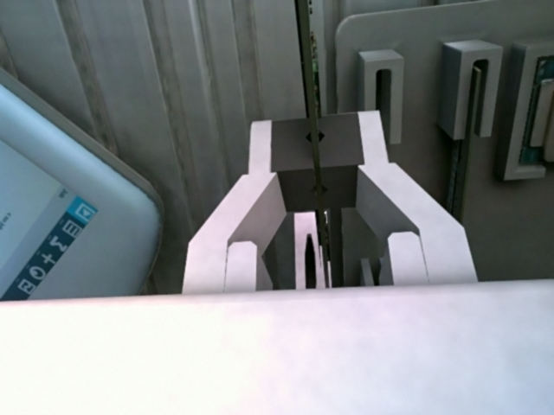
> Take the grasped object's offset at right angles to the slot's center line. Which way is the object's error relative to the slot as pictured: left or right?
Right
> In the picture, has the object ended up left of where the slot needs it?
No
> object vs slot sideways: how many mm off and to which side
6.7 mm, right
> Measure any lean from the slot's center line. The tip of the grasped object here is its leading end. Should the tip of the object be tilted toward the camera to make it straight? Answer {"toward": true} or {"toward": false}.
{"toward": false}
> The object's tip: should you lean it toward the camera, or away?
away
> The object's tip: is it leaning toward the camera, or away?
toward
